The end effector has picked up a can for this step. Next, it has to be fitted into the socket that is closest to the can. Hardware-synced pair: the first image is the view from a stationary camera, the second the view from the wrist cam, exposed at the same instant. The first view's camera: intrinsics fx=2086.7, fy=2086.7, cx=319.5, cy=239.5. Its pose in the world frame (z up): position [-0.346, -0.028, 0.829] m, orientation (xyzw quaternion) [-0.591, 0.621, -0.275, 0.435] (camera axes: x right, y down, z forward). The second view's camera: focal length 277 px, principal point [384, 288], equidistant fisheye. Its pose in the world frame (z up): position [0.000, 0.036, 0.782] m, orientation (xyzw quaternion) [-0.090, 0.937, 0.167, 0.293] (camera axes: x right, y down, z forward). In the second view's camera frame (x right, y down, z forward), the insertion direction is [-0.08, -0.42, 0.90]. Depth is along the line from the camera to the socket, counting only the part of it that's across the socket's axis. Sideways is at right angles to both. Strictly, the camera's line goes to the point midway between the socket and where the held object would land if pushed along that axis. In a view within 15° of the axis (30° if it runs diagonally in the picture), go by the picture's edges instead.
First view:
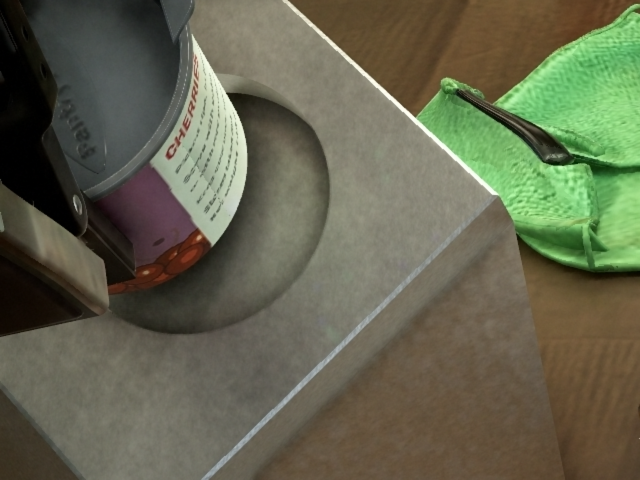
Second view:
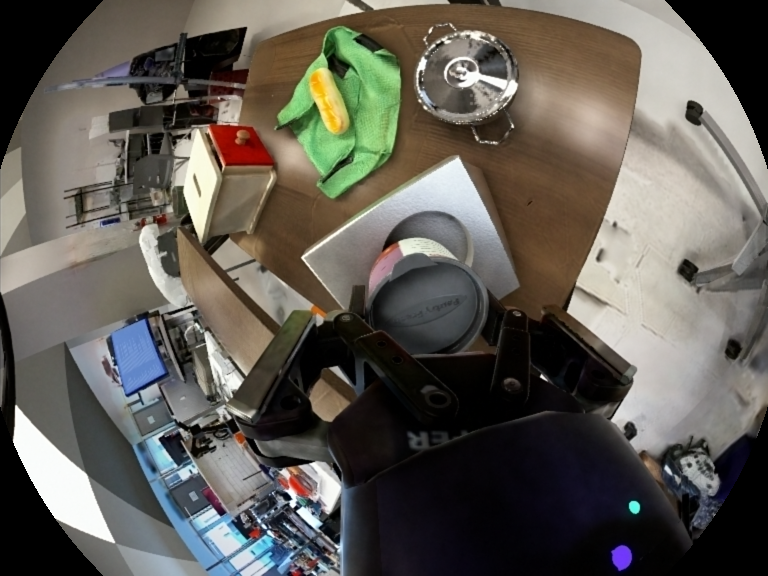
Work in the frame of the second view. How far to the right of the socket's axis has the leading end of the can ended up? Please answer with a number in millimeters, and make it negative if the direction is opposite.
-16.5
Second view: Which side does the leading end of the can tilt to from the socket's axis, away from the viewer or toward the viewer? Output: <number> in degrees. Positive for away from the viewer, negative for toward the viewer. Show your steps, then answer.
Leading end at [414, 280]
50 mm back along its center line: [428, 317]
If it were straight, that would be at [430, 318]
The difference has a component of 1.7 px toward the viewer
At about 1.57 px/mm, that's 1.7 / 1.57 = 1.1 mm
Its back end leans asin(1.1 / 50) = 1° that way, so its leading end points away from the viewer
Final answer: +1
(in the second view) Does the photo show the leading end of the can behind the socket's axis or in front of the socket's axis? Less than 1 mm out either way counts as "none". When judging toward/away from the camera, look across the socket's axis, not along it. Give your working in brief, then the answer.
The second view: leading end at [414, 280], socket at [429, 258]
The first view: leading end at [123, 173], socket at [194, 201]
Let g be the gap along the axis, d the offset away from the second view's camera, and s the offset to the right in the second view
s ≈ -16.5 mm
In the second view it looks 6.8 mm out along the axis: 0.4 g + 0.91 d + 0.1 s = 6.8
In the first view it looks 16.1 mm out along the axis: 0.47 g + 0.03 d - 0.88 s = 16.1
Solving: g = 2.8 mm, d = 8.0 mm
Final answer: behind
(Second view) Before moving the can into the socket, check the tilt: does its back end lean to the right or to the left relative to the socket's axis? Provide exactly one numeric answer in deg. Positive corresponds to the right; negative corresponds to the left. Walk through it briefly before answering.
Leading end at [414, 280]
50 mm back along its center line: [428, 317]
If it were straight, that would be at [430, 318]
The difference has a component of 1.3 px to the left
At about 1.9 px/mm, that's 1.3 / 1.9 = 0.7 mm
Its back end leans asin(0.7 / 50) = 1° that way, so its leading end points to the right
Final answer: -1
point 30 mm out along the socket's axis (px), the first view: [149, 154]
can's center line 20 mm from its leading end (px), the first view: [93, 139]
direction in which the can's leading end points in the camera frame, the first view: [0.26, 0.35, 0.90]
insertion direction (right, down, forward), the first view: [0.27, 0.33, 0.91]
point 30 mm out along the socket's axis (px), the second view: [440, 274]
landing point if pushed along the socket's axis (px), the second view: [413, 279]
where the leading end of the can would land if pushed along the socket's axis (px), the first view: [128, 177]
